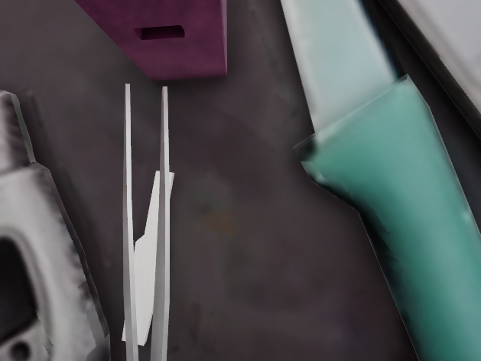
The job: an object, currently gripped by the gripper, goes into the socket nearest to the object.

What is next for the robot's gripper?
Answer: Swing the object's back end 6.0 deg to the far side, pivoting on its leading end. Turn it 24.6 deg counterclockwise, as seen from its back end. Shift the object 3 mm right and 2 mm to the near side. Then guide it straight in.

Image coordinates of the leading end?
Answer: (146, 85)

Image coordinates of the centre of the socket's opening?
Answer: (160, 33)

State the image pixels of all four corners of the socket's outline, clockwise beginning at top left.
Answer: (131, 28), (182, 24), (186, 37), (140, 40)

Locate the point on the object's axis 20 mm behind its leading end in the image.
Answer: (146, 181)

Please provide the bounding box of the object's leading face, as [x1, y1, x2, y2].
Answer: [124, 83, 167, 88]

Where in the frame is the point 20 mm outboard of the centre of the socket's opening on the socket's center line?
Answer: (159, 129)

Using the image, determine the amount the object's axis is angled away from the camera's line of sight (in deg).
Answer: 72.4

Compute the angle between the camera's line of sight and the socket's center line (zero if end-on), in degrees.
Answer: 71.1

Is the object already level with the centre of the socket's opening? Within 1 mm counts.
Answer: No

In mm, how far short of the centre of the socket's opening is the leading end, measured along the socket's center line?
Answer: 11 mm

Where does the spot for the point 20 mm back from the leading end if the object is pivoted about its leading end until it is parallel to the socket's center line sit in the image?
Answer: (145, 181)

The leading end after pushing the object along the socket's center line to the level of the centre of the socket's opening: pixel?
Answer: (146, 36)

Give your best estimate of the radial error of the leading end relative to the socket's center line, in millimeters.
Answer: 3
